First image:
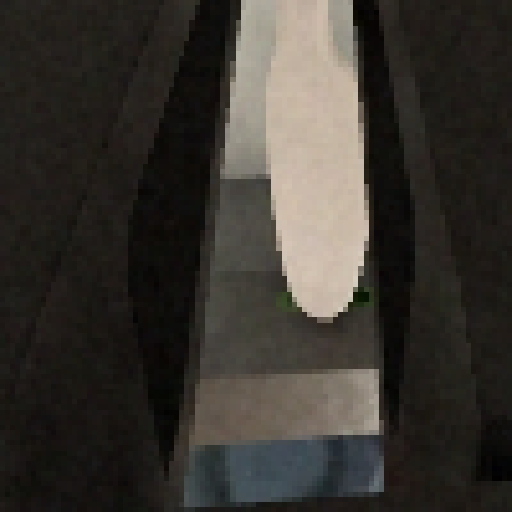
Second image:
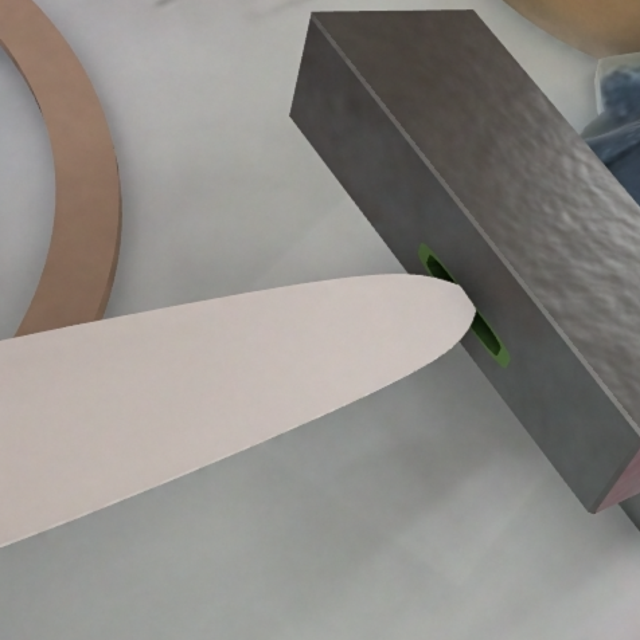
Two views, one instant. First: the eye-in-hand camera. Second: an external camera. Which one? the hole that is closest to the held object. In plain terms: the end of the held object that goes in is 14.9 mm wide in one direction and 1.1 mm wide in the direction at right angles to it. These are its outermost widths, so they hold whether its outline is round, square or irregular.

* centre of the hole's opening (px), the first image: (329, 298)
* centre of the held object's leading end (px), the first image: (321, 315)
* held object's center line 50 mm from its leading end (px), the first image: (321, 164)
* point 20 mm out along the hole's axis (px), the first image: (335, 242)
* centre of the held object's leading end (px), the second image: (466, 299)
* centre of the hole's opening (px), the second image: (463, 304)
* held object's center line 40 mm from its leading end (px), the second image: (148, 395)
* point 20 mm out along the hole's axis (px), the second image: (322, 339)
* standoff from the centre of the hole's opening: 1.9 mm
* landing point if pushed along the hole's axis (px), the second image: (478, 296)
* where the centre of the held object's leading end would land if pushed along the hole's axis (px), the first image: (320, 320)
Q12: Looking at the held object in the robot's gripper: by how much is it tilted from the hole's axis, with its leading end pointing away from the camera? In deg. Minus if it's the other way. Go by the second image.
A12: 1.9
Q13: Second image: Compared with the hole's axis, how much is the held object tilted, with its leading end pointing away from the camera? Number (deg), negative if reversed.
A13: 1.9
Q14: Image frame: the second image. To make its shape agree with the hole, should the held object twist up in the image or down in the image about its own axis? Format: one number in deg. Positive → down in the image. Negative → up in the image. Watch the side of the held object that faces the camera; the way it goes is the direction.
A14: -7.9
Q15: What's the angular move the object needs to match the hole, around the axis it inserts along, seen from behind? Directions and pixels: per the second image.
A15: 7.9 degrees counterclockwise
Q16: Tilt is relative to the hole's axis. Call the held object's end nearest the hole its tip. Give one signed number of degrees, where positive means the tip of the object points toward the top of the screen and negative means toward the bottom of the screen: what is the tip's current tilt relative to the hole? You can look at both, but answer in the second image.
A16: 2.4
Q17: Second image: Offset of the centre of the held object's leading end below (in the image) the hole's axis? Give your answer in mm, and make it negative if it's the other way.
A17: -0.6
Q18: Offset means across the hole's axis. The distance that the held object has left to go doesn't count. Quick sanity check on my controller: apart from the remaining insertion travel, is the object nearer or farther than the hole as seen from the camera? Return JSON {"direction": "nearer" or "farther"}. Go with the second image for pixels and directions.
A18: {"direction": "nearer"}
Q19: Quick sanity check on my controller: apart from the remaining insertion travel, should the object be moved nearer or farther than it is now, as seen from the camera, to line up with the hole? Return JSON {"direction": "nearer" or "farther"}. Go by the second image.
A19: {"direction": "farther"}
